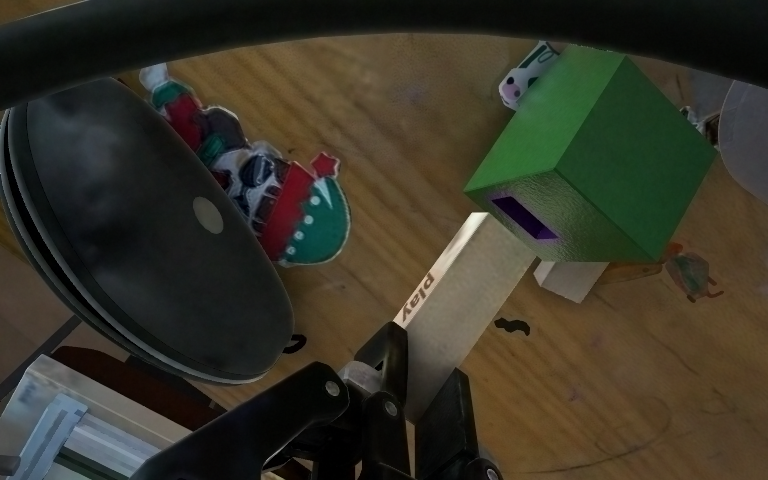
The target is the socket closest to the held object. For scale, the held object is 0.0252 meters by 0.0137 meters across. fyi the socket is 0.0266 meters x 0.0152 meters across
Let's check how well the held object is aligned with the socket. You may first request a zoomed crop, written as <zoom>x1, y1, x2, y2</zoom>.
<zoom>300, 120, 620, 440</zoom>
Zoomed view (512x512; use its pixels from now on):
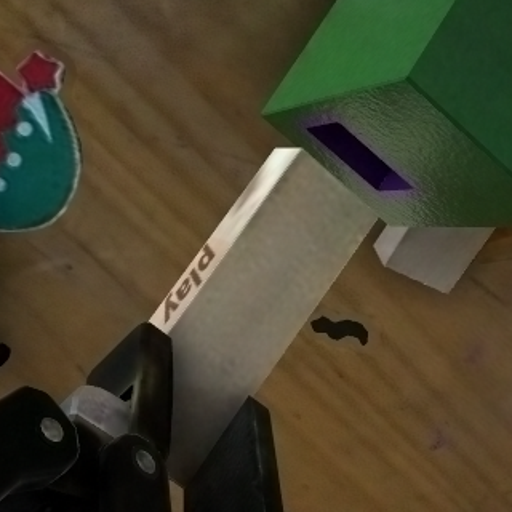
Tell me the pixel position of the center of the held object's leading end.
(327, 180)
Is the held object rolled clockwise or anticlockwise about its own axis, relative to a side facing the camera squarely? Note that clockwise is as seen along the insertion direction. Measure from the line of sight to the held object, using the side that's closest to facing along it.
clockwise
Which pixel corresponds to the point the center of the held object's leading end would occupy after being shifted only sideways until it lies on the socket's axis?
(328, 205)
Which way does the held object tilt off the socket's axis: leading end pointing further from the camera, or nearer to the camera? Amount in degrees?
nearer, 5°
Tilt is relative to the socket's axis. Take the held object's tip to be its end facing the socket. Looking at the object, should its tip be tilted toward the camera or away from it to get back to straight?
away
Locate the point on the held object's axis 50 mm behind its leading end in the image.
(199, 359)
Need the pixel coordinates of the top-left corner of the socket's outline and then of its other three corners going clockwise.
(304, 128), (338, 121), (415, 189), (377, 191)
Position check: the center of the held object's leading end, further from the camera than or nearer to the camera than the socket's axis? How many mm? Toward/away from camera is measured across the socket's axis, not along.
nearer, 14.1 mm
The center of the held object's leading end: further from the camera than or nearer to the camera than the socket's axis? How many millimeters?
nearer, 14.1 mm
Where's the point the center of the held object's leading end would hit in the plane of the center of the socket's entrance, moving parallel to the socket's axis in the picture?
(359, 130)
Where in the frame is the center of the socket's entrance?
(358, 158)
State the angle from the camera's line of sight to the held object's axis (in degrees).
74°
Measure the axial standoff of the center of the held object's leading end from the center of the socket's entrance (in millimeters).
14.7 mm
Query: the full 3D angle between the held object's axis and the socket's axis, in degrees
5°
